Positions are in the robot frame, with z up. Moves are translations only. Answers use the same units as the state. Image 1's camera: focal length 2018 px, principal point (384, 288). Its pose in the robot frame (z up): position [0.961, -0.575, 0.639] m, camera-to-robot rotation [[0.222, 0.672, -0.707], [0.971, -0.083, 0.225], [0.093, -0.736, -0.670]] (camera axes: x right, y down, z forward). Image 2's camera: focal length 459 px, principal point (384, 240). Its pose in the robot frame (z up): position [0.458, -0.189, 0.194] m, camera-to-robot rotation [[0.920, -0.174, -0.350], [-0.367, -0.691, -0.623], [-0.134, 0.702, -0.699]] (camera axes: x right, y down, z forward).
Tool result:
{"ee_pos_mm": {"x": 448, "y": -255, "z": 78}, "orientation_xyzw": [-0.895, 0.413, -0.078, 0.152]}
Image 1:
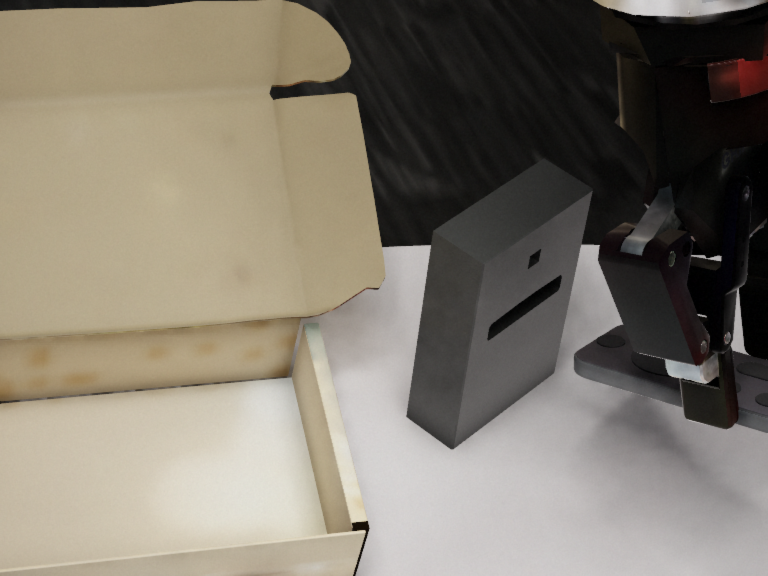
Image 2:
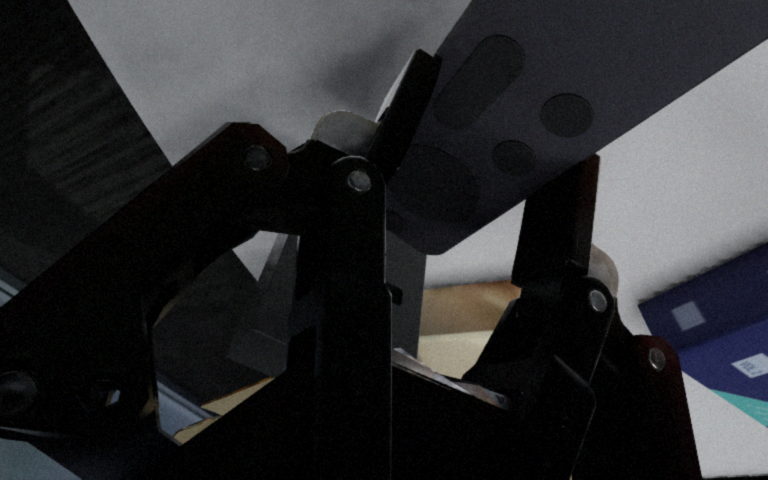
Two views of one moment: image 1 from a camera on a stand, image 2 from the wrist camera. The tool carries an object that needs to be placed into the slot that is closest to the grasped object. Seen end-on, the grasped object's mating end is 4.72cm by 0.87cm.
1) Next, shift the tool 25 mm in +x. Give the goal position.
{"x": 473, "y": -255, "z": 78}
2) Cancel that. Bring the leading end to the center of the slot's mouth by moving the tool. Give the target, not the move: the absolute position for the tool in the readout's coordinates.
{"x": 424, "y": -279, "z": 81}
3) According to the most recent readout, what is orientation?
[-0.895, 0.413, -0.078, 0.152]
